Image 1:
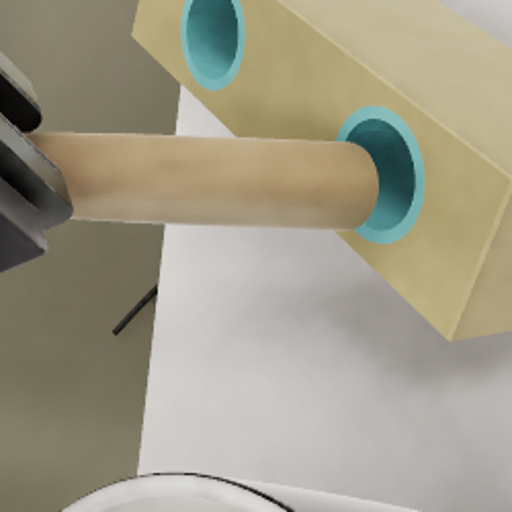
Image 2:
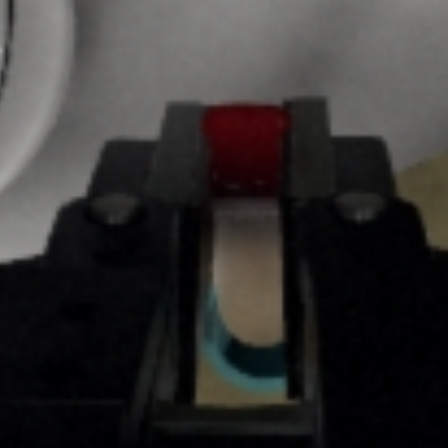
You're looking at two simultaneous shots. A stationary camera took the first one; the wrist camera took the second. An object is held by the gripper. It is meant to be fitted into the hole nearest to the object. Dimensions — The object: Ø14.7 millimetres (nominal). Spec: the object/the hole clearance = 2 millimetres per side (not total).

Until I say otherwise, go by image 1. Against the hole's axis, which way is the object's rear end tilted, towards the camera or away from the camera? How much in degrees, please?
7° towards
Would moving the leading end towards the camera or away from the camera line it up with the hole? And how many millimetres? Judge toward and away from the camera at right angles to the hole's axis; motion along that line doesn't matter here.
1.2 mm towards
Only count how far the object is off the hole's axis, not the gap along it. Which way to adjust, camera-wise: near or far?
Near.
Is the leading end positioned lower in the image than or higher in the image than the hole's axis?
lower
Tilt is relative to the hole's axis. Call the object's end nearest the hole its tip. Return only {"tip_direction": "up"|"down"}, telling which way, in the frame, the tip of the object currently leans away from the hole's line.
{"tip_direction": "down"}
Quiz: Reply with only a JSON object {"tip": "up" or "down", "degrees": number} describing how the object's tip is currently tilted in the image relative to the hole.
{"tip": "down", "degrees": 6}
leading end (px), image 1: (345, 186)
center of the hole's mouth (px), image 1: (375, 174)
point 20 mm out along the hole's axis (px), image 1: (276, 185)
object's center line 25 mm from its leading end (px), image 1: (227, 181)
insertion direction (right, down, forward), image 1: [0.92, -0.08, 0.39]
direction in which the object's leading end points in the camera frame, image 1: [0.87, 0.04, 0.49]
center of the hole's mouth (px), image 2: (266, 321)
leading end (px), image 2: (261, 299)
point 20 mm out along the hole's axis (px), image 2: (260, 276)
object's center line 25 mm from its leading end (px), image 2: (258, 264)
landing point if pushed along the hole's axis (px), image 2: (263, 311)
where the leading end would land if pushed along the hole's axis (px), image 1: (372, 183)
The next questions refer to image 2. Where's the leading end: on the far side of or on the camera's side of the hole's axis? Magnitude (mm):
1.8 mm to the far side
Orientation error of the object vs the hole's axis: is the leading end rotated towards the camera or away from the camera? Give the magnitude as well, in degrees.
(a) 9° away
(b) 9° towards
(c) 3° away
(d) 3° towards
a
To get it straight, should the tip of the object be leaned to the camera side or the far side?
Lean it 9° to the camera side.
